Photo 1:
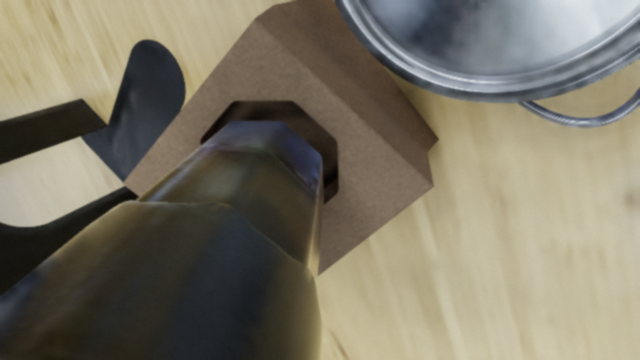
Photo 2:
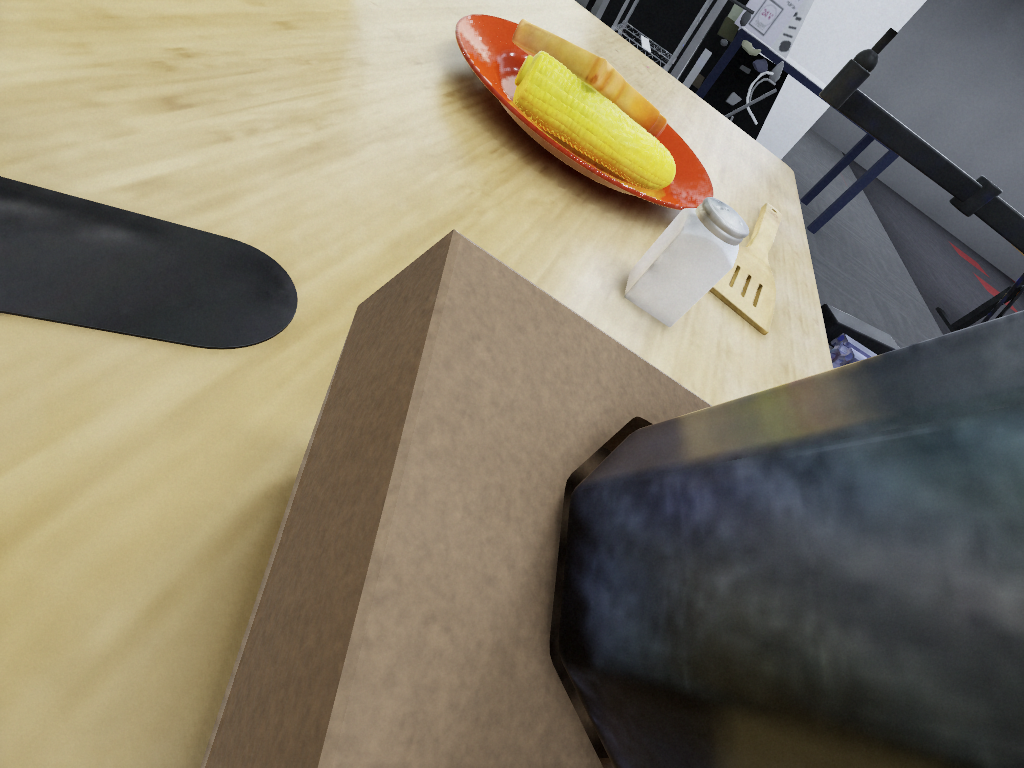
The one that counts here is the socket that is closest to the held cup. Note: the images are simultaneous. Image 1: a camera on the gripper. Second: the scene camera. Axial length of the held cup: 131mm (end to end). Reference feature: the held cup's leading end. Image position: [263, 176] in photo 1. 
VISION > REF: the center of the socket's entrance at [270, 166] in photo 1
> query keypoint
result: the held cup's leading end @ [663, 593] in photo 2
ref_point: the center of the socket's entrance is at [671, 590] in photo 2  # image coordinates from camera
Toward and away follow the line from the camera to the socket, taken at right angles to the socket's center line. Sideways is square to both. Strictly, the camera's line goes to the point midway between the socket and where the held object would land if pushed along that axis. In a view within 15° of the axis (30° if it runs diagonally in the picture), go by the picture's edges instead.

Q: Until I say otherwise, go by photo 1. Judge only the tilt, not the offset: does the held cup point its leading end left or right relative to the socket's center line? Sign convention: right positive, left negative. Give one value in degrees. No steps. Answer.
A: 0.7

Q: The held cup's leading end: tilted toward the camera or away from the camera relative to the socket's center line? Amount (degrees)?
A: Away, 1.0°

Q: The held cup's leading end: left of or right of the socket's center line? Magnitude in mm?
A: Left, 0.4 mm

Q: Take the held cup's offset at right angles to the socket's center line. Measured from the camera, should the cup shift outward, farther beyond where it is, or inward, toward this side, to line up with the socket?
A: Inward
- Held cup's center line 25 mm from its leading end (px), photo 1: [248, 206]
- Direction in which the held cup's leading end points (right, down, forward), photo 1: [0.13, -0.46, 0.88]
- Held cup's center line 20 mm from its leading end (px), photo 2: [791, 601]
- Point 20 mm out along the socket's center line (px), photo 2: [792, 599]
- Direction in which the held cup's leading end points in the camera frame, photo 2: [-0.67, 0.24, 0.70]
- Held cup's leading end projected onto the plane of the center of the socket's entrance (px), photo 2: [655, 592]
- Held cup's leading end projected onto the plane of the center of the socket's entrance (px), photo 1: [264, 174]

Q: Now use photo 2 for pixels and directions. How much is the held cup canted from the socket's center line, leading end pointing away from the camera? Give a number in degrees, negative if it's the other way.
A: -0.8

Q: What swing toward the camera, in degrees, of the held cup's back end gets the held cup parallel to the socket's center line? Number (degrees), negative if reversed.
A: 0.8

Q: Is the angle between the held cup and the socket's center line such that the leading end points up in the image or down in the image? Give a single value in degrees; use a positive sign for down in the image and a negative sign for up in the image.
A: 0.9

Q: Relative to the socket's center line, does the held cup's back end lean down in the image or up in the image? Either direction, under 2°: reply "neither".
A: neither
